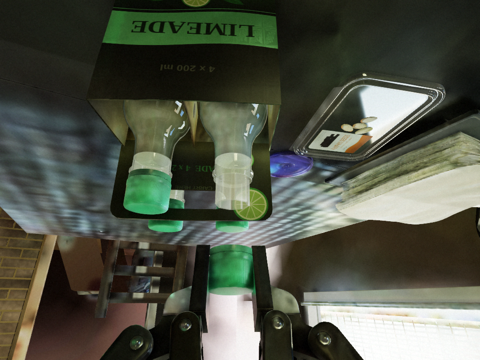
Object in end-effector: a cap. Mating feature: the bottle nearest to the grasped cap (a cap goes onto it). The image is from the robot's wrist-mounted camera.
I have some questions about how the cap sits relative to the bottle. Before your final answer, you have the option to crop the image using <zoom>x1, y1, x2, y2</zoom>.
<zoom>150, 160, 310, 320</zoom>
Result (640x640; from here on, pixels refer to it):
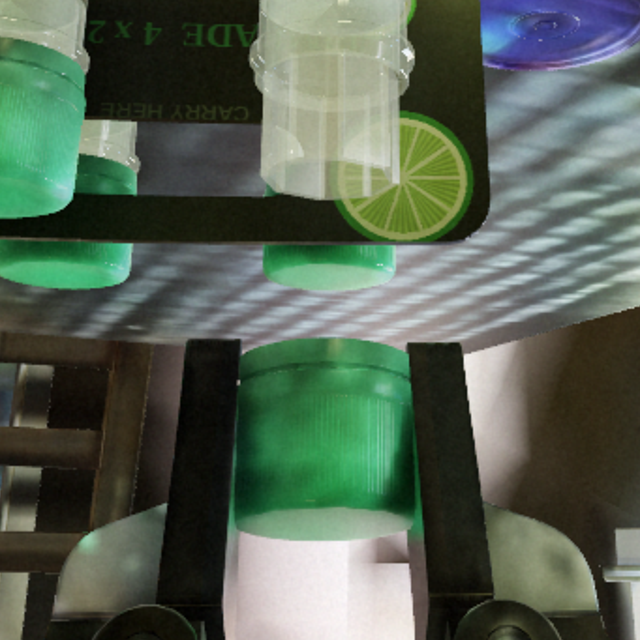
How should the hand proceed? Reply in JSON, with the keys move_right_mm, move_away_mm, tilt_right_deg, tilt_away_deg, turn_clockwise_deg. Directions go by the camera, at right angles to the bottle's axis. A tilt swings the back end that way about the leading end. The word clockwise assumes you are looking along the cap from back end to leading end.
{"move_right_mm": 0.5, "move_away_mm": 2.0, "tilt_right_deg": -1, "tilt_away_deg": 9, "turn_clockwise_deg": 0}
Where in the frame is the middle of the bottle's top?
x=330, y=180
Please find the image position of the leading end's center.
x=324, y=367
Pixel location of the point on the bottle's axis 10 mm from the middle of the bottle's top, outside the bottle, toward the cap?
x=330, y=245
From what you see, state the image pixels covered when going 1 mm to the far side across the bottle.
2.1
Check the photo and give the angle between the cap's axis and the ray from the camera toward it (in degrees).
72
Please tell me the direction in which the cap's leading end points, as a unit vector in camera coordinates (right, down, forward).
[-0.01, -0.84, 0.54]
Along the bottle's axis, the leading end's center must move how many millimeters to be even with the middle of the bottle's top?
27.9 mm
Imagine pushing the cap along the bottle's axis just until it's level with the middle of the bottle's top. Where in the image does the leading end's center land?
x=327, y=175
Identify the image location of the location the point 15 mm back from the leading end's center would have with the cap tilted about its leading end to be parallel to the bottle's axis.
x=323, y=482
